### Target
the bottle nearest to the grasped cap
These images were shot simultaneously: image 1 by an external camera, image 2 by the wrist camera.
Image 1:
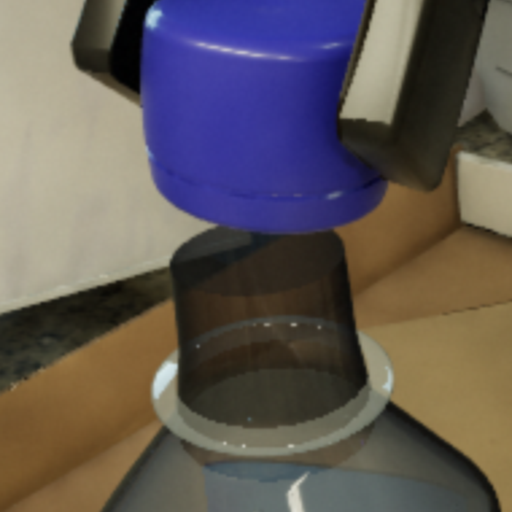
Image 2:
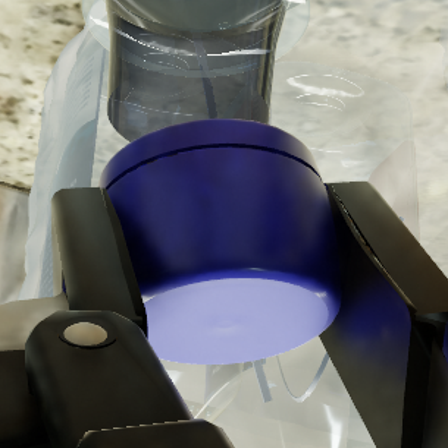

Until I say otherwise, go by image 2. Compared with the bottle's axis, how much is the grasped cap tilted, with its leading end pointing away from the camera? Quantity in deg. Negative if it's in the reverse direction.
1

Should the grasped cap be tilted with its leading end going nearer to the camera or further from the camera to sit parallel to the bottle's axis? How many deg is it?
Nearer, 1°

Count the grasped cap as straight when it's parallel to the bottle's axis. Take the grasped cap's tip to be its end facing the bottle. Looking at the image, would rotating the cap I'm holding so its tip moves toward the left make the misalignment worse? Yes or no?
Yes
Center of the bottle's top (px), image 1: (256, 253)
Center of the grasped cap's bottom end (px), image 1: (269, 181)
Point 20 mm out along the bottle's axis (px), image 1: (233, 101)
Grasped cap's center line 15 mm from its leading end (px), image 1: (269, 63)
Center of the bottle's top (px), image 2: (187, 115)
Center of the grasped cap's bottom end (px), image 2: (205, 176)
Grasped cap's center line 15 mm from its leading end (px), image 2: (218, 275)
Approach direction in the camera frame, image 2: [0.15, -0.83, 0.54]
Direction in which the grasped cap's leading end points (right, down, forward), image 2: [0.00, -0.81, 0.58]
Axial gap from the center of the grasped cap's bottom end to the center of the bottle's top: 0.0098 m
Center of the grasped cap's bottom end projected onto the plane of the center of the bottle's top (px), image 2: (208, 115)
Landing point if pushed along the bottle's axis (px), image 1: (279, 254)
